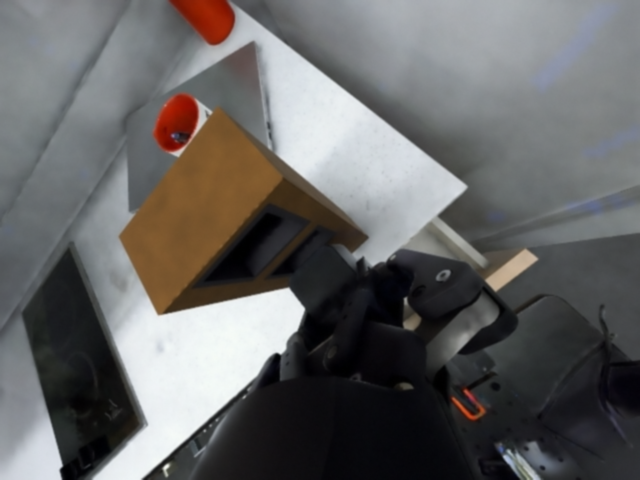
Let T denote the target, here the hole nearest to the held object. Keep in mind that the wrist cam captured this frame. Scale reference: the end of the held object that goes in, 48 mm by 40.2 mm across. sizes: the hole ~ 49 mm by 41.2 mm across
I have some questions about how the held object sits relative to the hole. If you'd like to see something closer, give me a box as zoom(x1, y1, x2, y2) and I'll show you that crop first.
zoom(250, 200, 370, 320)
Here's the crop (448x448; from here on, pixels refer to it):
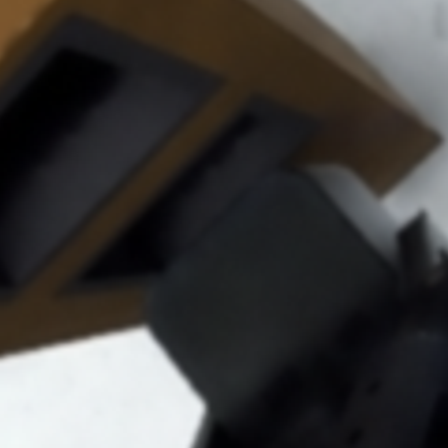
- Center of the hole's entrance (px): (201, 202)
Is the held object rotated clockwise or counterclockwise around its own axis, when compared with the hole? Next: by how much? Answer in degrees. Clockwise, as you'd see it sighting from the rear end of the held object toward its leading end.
Counterclockwise, 2°
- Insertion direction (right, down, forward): [-0.63, -0.72, 0.31]
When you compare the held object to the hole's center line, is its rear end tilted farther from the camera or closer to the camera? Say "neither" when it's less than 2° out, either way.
Farther
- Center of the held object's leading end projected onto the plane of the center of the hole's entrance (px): (220, 199)
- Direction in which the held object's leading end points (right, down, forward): [-0.64, -0.74, 0.23]
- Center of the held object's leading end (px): (238, 220)
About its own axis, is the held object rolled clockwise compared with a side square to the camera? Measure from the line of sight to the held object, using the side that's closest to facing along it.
No
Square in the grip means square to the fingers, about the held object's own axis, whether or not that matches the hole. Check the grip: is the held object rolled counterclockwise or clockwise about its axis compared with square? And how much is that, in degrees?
0°
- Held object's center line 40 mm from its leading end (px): (356, 362)
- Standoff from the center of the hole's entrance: 6.5 mm
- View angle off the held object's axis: 79°
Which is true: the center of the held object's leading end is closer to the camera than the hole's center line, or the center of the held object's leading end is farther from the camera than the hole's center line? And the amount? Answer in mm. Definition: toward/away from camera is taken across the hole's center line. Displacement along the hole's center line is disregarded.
Can't tell exactly from this view: probably between 3.0 mm farther and 15.0 mm farther. I'd look again from closer, or from another side.
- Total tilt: 4°
